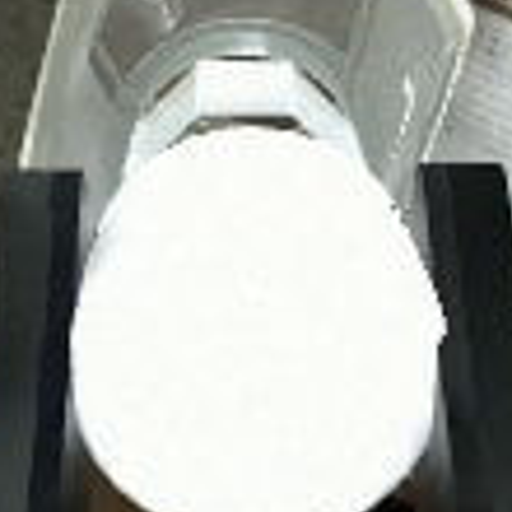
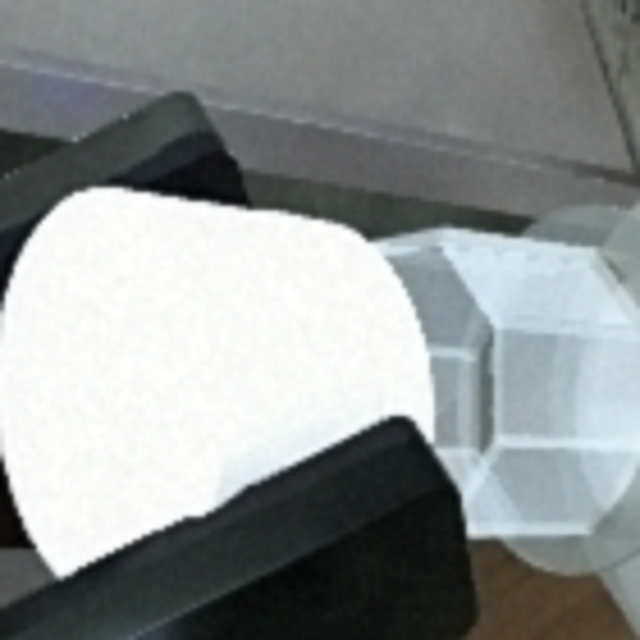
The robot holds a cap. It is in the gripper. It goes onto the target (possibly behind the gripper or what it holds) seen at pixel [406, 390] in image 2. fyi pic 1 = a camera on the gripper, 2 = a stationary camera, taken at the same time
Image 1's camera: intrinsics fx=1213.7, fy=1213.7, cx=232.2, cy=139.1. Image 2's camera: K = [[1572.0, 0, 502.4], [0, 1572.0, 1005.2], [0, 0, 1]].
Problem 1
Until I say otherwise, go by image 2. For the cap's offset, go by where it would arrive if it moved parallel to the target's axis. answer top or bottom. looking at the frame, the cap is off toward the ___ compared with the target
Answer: bottom
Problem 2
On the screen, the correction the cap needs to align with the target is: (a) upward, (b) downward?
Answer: (a) upward
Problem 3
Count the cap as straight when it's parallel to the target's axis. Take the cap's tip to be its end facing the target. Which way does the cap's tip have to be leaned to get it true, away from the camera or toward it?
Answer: Toward
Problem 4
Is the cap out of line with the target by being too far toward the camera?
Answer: No
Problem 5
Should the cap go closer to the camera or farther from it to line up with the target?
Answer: Closer
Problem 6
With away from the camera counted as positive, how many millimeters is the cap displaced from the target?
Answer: 2.3 mm
